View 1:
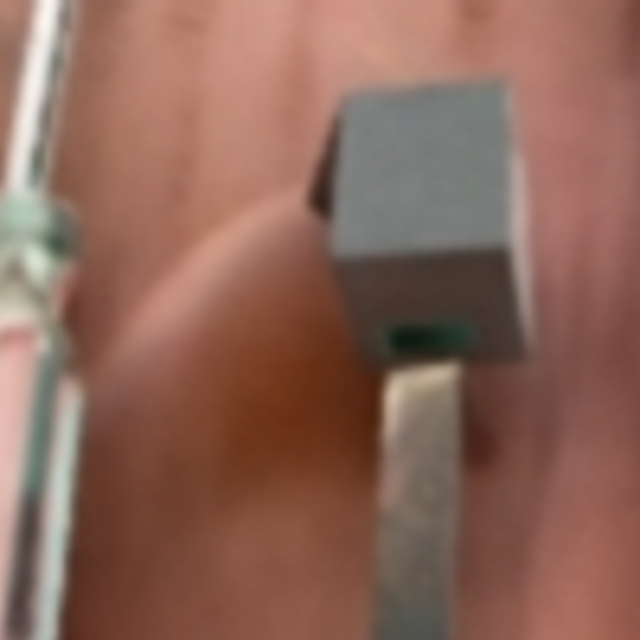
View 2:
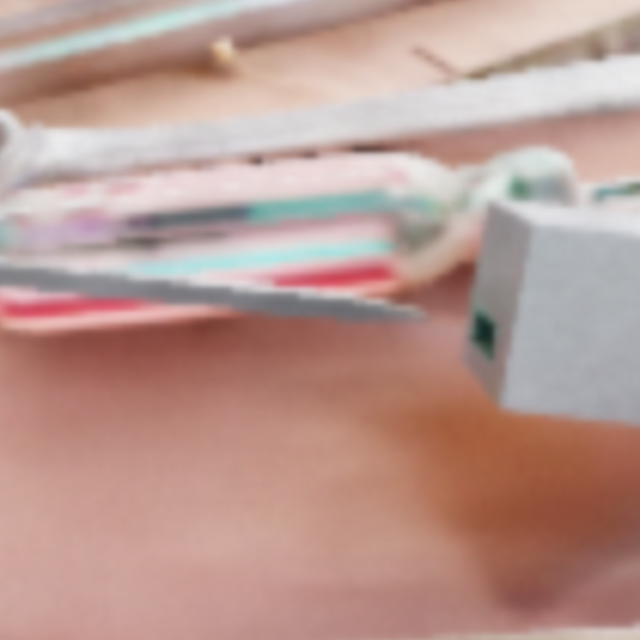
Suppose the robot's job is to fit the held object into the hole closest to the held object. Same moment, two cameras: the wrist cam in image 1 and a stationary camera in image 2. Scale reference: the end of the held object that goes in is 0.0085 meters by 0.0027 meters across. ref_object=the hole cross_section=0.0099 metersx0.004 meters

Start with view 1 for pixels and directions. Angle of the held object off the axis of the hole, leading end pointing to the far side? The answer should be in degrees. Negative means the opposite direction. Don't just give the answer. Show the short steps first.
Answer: If it were straight, the held object would be seen about 43° from end-on
It's seen about 44° from end-on
Its rear end leans 44 - 43 = 1° to the far side, so its leading end points to the near side
Answer: -1

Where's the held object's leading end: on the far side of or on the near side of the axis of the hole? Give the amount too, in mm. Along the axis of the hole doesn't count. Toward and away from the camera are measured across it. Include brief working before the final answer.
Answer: View 1: leading end at [424, 368], hole at [427, 337]
View 2: leading end at [421, 313], hole at [483, 333]
Let g be the gap along the axis, d the offset away from view 1's camera, and s the offset to the right in view 1
s ≈ -0.2 mm
In view 1 it looks 4.0 mm out along the axis: 0.67 g + 0.74 d = 4.0
In view 2 it looks 7.3 mm out along the axis: 0.97 g + 0.09 d - 0.23 s = 7.3
Solving: g = 7.6 mm, d = -1.5 mm
Answer: 1.5 mm to the near side

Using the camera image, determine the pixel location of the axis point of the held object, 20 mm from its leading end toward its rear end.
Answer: [419, 484]

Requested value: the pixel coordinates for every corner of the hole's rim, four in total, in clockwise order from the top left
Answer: [384, 329], [465, 323], [469, 346], [389, 352]

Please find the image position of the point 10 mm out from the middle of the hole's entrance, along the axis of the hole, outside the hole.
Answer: [425, 390]

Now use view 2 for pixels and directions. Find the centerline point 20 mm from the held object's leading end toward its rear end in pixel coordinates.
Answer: [251, 297]

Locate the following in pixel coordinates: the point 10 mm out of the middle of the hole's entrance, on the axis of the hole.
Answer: [399, 324]

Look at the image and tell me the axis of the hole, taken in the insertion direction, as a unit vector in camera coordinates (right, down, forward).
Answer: [0.99, 0.11, 0.00]

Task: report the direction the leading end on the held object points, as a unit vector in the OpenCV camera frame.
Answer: [1.00, 0.10, 0.00]

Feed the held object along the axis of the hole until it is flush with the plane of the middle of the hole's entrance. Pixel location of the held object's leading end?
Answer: [486, 321]

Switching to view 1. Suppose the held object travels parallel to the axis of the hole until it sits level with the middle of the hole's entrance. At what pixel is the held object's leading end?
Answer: [425, 329]

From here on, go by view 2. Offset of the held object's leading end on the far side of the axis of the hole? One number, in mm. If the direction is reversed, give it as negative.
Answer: -0.4
